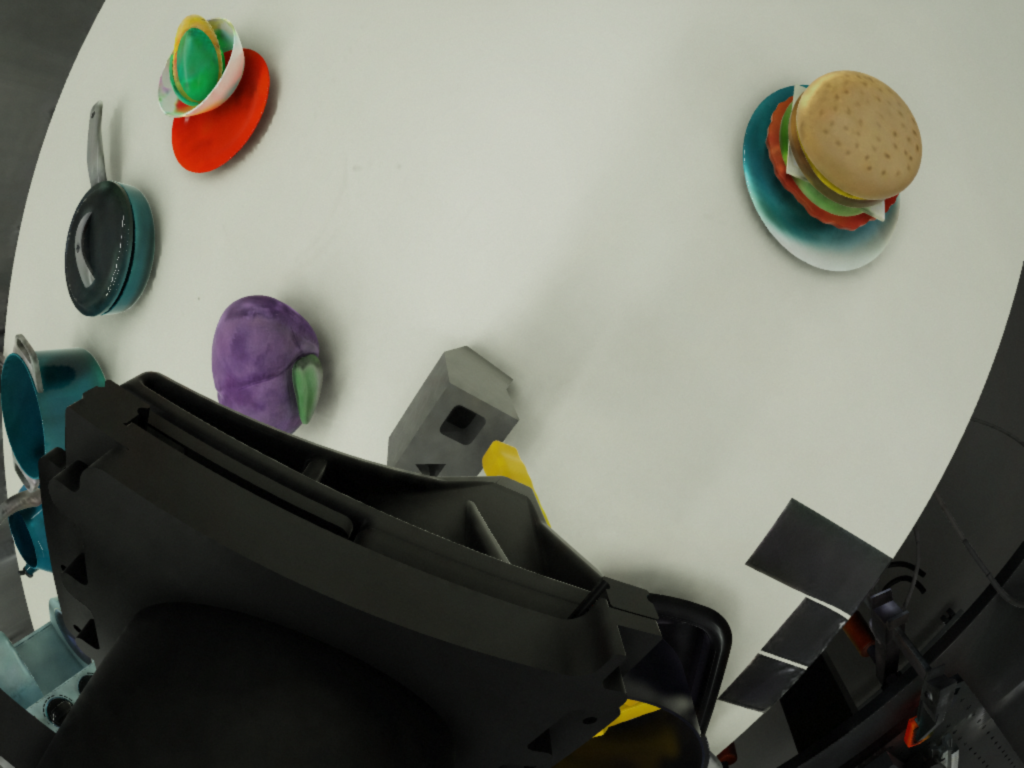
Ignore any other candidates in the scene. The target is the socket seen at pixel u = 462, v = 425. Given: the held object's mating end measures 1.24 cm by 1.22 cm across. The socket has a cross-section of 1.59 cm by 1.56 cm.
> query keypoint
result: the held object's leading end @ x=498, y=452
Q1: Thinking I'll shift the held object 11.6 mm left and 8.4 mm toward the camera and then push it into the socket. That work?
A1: Not yet. Twist the held object 5 deg clockwise, as seen from its back end. Then make that move, and guide it straight in.

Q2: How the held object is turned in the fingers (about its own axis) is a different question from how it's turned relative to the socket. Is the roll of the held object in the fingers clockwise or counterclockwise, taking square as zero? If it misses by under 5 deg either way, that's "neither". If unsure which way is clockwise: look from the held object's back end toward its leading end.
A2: neither
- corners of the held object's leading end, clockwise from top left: x=493, y=437, x=516, y=446, x=503, y=466, x=480, y=457
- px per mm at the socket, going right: 2.4
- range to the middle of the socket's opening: 20.0 cm
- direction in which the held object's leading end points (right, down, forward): [-0.21, -0.41, 0.89]

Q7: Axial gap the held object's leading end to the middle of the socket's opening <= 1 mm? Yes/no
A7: no
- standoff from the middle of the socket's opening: 13.5 mm
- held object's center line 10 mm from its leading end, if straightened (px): x=502, y=465
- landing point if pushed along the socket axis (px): x=493, y=435
